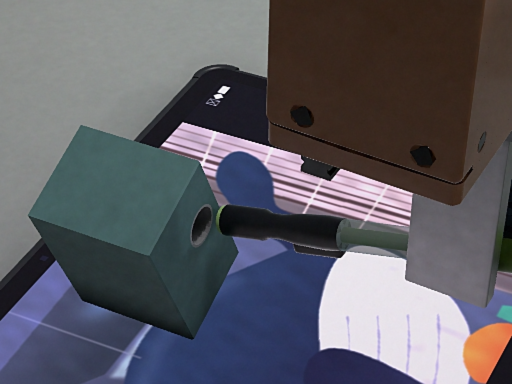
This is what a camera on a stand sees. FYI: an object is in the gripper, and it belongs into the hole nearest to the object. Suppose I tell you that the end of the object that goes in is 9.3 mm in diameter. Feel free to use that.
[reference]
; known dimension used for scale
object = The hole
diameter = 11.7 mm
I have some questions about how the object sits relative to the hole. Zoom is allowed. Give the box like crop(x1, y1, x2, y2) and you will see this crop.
crop(150, 130, 320, 300)
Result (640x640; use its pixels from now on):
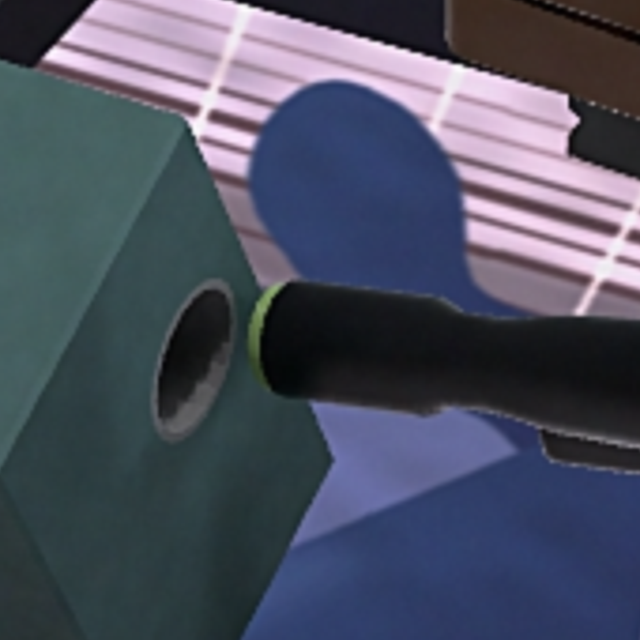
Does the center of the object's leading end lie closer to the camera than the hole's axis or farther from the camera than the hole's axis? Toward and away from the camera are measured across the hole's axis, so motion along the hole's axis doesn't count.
Farther
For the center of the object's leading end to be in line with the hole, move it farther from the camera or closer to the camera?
Closer
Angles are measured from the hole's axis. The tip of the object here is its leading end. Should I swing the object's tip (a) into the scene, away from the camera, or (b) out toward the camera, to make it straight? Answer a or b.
b
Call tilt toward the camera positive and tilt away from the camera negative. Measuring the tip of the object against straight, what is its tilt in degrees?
-9°
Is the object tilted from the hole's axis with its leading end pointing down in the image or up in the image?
Down
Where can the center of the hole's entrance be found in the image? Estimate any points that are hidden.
x=194, y=360
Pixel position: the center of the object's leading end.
x=276, y=336
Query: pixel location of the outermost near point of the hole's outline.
x=164, y=351
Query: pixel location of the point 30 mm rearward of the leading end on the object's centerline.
x=609, y=379
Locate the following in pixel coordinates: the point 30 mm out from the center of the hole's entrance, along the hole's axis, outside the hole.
x=537, y=471
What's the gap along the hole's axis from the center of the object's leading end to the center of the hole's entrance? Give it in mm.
3.9 mm
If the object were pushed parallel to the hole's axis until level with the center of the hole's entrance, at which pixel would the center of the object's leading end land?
x=233, y=323
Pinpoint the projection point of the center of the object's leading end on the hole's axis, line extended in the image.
x=237, y=374
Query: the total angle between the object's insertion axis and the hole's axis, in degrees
13 degrees
